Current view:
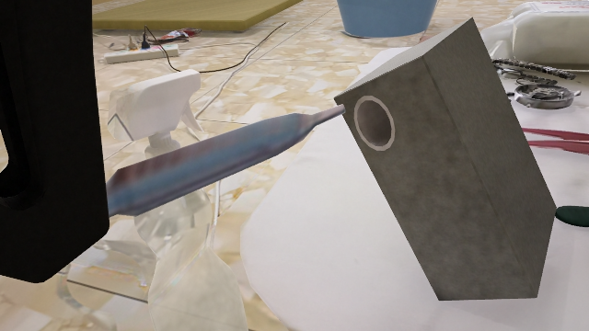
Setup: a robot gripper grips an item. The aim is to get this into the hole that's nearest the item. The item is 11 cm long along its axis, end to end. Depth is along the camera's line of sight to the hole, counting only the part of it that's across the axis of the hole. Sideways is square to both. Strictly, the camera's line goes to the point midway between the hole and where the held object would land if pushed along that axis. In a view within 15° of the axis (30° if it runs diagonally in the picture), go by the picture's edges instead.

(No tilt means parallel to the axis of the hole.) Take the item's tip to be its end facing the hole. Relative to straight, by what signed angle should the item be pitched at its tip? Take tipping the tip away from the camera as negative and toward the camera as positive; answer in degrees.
-2°
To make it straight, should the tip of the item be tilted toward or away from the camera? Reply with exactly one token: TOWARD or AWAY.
AWAY
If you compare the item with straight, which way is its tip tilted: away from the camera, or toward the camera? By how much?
Toward the camera, 2 degrees
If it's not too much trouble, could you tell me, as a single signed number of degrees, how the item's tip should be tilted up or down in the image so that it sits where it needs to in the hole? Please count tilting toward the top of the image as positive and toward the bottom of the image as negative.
+10°
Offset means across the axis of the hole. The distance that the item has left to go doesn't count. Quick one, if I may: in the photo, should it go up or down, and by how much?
Down, 10 mm
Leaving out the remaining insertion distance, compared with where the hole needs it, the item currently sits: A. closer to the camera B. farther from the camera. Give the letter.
B
